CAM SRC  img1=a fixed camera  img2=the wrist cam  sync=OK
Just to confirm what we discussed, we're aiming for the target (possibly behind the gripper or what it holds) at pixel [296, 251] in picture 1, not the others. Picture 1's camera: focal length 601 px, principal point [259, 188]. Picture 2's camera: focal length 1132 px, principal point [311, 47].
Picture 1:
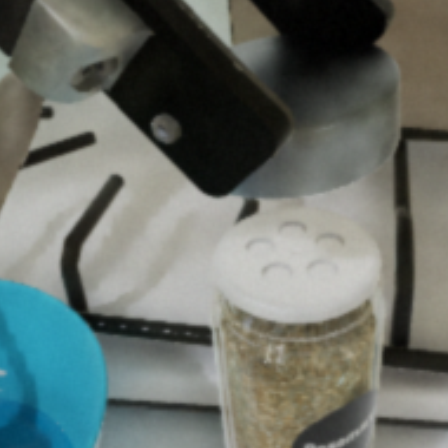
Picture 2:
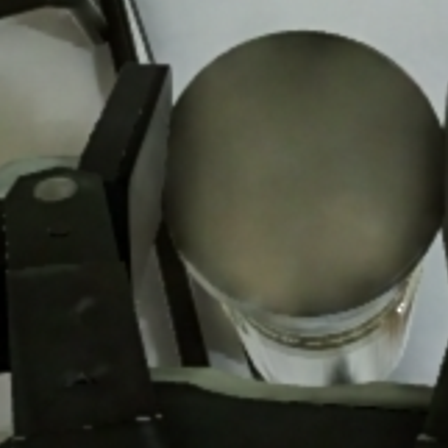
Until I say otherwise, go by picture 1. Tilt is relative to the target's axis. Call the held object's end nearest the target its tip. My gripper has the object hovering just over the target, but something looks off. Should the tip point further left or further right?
Further left.
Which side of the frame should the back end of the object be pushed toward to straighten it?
Right
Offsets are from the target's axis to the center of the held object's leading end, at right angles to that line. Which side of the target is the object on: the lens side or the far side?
the far side
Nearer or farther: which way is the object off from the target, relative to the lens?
Farther
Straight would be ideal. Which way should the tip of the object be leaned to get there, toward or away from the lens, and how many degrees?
Toward the lens, 2.6°
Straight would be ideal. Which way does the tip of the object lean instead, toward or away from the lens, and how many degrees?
Away from the lens, 2.6°
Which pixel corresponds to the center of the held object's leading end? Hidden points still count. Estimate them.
[289, 137]
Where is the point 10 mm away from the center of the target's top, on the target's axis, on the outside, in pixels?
[295, 215]
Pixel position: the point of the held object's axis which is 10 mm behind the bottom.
[284, 93]
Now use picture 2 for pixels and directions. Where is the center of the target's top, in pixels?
[312, 226]
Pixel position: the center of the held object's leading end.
[301, 187]
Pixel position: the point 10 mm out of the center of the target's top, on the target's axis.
[310, 211]
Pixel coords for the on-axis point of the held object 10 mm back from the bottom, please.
[303, 171]
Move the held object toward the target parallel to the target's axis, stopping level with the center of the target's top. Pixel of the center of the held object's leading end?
[309, 234]
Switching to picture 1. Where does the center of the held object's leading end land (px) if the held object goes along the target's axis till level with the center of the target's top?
[291, 248]
